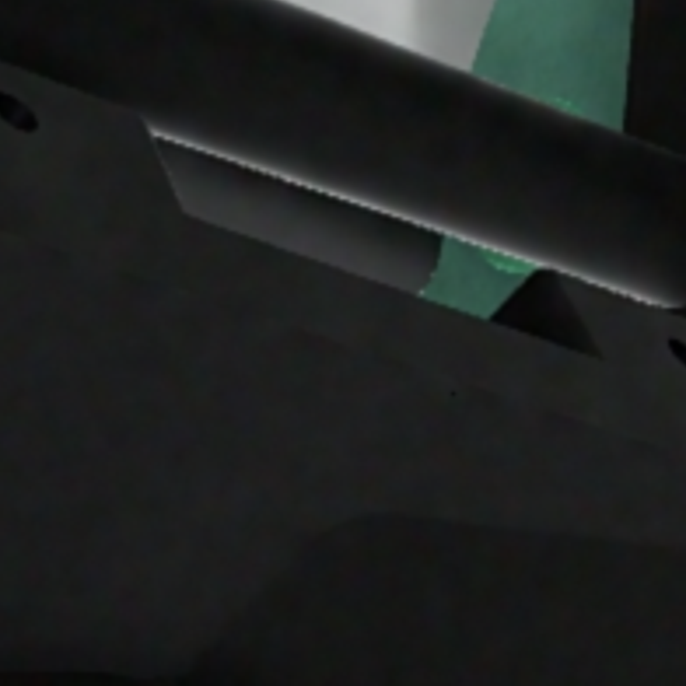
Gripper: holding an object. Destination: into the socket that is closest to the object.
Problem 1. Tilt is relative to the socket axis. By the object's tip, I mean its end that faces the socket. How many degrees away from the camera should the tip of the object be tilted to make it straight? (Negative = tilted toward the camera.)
2.2°
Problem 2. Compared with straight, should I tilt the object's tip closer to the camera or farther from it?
Farther from the camera.
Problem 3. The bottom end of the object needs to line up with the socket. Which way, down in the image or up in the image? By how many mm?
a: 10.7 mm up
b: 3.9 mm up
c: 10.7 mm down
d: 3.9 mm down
a
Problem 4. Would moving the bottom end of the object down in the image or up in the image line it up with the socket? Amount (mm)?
up, 10.7 mm
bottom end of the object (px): [403, 252]
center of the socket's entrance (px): [531, 184]
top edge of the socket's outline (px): [561, 99]
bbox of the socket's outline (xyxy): [467, 98, 599, 271]
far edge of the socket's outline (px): [474, 166]
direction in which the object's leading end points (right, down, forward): [0.78, 0.31, 0.55]
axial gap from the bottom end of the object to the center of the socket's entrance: 13.4 mm
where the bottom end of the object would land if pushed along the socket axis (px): [497, 283]
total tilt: 3.3°
